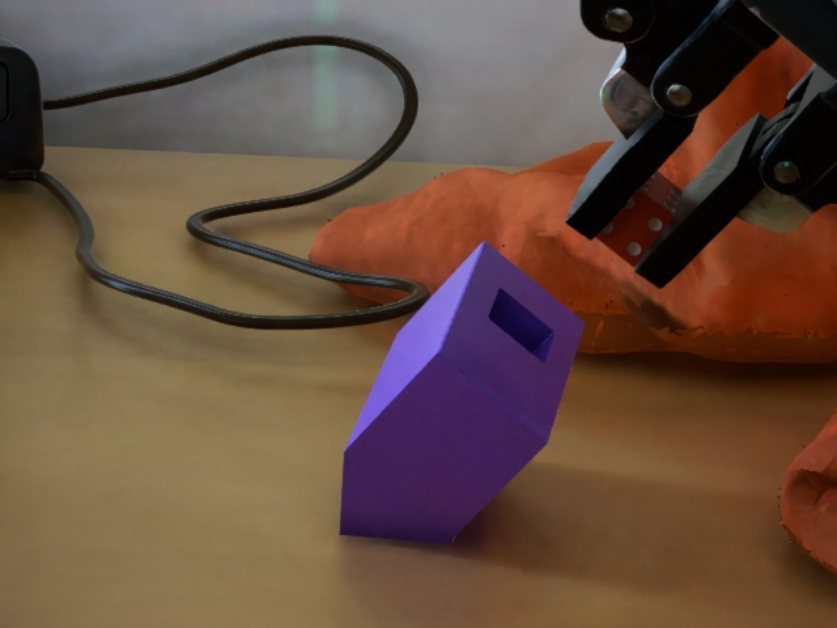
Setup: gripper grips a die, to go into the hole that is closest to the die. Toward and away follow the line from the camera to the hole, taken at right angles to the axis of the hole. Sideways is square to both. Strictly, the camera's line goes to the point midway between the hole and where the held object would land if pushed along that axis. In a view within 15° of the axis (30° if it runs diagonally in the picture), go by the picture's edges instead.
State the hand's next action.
Swing the die's rear end 3° right and 2° to the far side, pivoting on its leading end. Turn it 5° counterclockwise, as seen from its rear end. Shift the die 2 mm left and 5 mm to the near side. Then slide it straight in.
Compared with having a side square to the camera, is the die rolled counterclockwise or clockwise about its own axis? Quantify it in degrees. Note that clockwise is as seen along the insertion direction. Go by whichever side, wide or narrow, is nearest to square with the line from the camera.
Counterclockwise, 5°
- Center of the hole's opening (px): (521, 325)
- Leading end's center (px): (618, 238)
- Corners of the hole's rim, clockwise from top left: (499, 286), (555, 331), (544, 364), (487, 317)
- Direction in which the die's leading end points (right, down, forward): [-0.55, 0.68, 0.48]
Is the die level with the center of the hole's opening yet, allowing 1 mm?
No
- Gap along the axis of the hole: 27 mm
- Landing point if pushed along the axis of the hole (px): (536, 323)
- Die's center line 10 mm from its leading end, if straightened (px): (649, 206)
